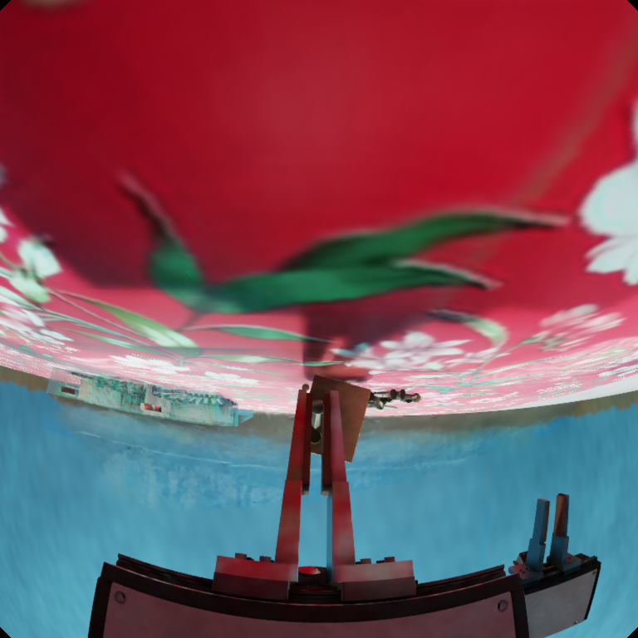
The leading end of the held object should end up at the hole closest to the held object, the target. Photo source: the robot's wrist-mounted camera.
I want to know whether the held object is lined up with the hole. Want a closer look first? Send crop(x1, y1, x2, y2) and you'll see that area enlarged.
crop(270, 370, 370, 470)
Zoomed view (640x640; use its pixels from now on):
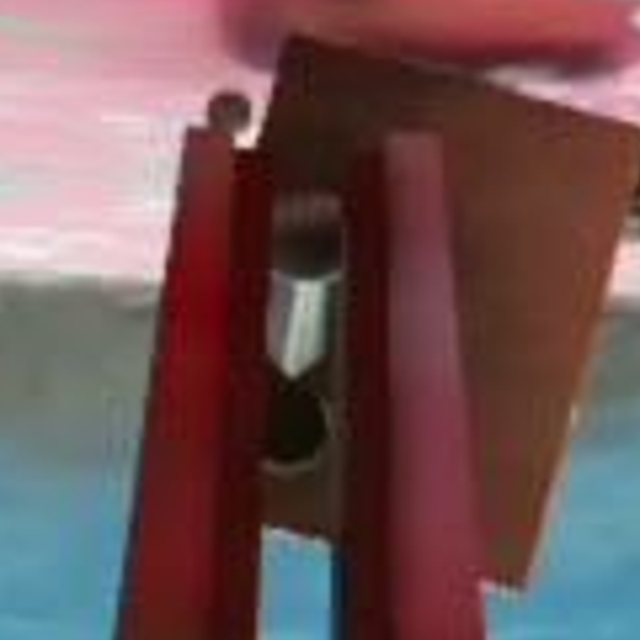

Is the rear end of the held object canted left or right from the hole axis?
right

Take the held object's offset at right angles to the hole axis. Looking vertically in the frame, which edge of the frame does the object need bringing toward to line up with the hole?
The bottom edge

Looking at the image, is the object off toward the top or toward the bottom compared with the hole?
It's off toward the top of the image.

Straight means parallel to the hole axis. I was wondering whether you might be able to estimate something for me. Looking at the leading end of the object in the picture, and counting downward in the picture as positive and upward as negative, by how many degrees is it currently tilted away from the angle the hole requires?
+26°

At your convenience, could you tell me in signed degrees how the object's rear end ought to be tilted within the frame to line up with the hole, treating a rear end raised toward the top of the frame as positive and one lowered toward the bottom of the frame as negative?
-26°

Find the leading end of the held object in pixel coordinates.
[291, 374]

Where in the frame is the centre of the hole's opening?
[287, 429]

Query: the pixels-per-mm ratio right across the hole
11.8

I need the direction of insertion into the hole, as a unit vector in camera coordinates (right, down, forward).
[-0.02, 0.35, 0.94]

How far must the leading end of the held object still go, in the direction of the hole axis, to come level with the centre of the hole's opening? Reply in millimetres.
Unclear when looking along the axis: probably 0 to 7 mm. A look from the side would settle it.

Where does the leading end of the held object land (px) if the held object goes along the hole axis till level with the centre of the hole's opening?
[291, 374]
